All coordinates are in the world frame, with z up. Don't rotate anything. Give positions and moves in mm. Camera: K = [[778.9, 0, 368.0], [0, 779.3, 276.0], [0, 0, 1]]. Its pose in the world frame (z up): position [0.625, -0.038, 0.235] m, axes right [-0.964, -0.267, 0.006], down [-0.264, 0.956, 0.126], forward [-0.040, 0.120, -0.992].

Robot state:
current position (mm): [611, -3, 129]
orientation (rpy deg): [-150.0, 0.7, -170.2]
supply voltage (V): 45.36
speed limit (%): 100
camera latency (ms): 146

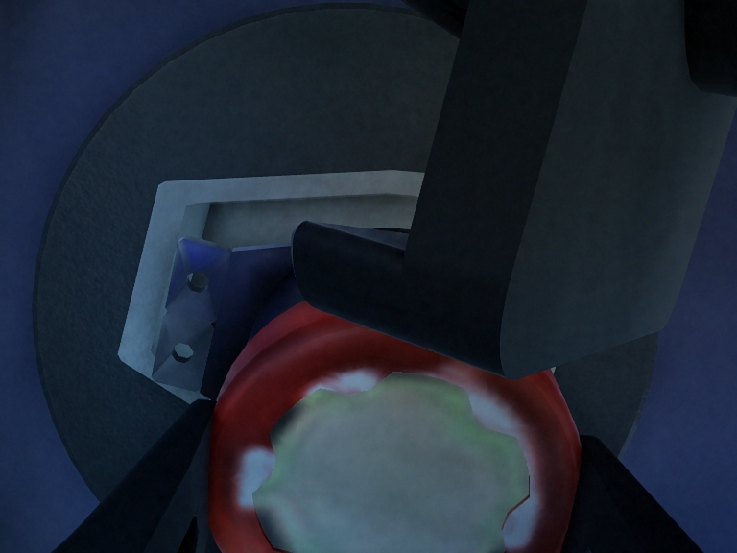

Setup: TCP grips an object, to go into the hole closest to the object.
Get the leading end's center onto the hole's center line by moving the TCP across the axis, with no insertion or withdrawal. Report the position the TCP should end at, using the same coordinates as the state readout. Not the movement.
[612, -6, 129]

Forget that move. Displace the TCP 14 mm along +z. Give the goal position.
[611, -3, 143]
